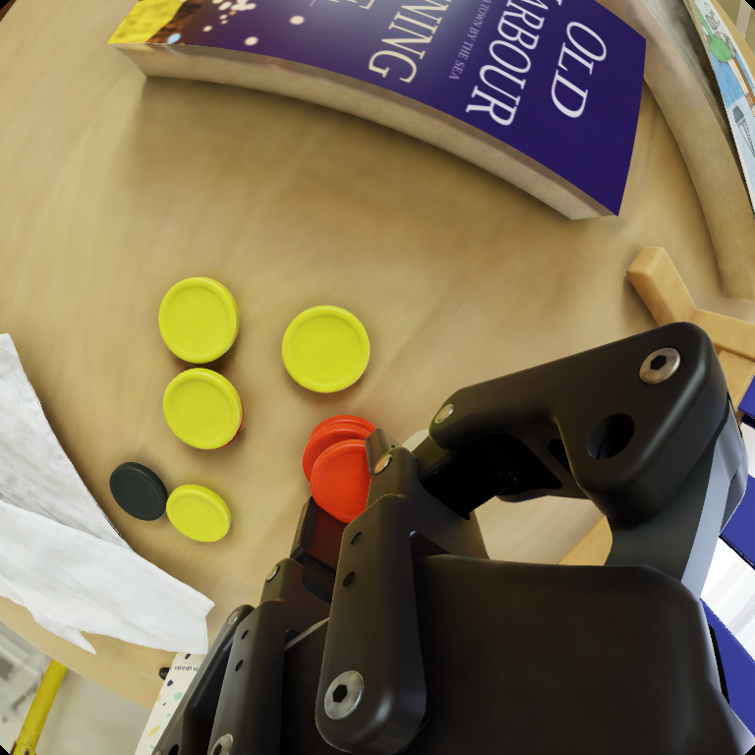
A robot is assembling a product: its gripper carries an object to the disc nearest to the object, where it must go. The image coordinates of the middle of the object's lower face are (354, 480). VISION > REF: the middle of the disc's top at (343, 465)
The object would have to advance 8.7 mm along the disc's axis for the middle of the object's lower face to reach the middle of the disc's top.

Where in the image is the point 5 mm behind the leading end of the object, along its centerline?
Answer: (355, 485)
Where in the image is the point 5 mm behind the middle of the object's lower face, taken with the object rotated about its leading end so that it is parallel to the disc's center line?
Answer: (355, 488)
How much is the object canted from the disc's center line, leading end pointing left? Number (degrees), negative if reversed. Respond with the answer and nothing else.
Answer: -1
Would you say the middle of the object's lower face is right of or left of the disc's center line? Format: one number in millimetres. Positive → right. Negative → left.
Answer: 3.9
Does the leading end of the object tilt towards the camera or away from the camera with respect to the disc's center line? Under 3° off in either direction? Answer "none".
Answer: away
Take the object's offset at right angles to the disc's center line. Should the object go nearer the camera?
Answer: Yes
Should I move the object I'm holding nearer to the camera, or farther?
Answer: I should move it nearer.
